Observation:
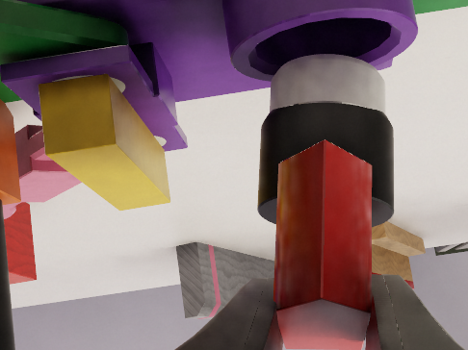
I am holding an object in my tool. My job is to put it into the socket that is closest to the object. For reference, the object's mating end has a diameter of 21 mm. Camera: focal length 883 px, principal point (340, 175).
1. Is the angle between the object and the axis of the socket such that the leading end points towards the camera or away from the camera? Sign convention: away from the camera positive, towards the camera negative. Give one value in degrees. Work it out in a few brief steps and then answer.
If it were straight, the object would be seen about 72° from end-on
It's seen about 64° from end-on
Its rear end leans 72 - 64 = 8° towards the camera, so its leading end points away from the camera
=> 8

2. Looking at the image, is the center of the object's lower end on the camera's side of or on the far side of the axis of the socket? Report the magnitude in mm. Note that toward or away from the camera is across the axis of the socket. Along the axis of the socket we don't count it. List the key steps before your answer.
Leading end at (328, 76), socket at (325, 49)
Gap along the axis ≈ 3.6 mm
Pushed straight in, it lands at (325, 58)
Its miss has a component of 8.4 px away from the camera
Scale that way ≈ 1.88 px/mm
Offset = 8.4 / 1.88 = 4.5 mm
=> 4.5 mm to the far side

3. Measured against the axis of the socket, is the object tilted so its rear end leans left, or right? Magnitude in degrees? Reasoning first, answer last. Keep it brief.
Leading end at (328, 76)
30 mm back along its center line: (325, 233)
If it were straight, that would be at (356, 236)
The difference has a component of 29.7 px left
At about 5.73 px/mm, that's 29.7 / 5.73 = 5.2 mm
Its rear end leans asin(5.2 / 30) = 10° that way, so its leading end points right
=> 10 degrees left
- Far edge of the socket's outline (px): (329, 73)
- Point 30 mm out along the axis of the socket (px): (353, 211)
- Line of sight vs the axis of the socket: 70 degrees
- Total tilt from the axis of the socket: 13 degrees
